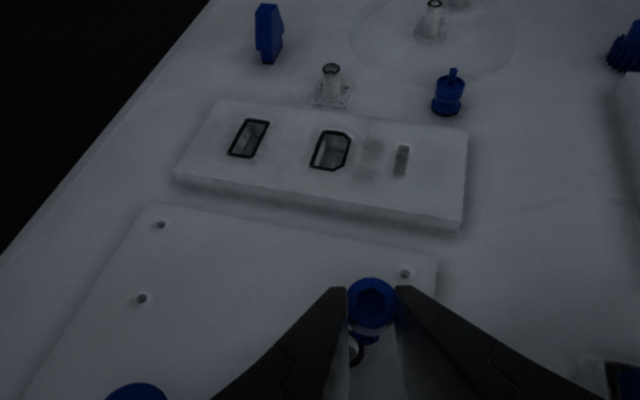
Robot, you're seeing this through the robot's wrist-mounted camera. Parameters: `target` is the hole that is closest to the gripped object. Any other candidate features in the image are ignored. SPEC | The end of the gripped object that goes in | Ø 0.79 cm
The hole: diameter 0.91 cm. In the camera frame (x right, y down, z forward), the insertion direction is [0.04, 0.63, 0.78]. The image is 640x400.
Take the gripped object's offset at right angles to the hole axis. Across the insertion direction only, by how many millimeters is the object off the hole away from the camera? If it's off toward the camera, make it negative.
+2.7 mm

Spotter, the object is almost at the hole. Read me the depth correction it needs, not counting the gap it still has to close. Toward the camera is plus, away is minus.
+2.7 mm

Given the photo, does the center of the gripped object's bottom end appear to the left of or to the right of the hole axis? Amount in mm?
6.5 mm right

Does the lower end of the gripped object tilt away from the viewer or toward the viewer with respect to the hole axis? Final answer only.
away
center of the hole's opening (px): (343, 347)
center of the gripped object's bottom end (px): (366, 331)
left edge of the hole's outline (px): (327, 346)
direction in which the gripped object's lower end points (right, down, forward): [0.05, 0.51, 0.86]
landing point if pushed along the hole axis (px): (365, 340)
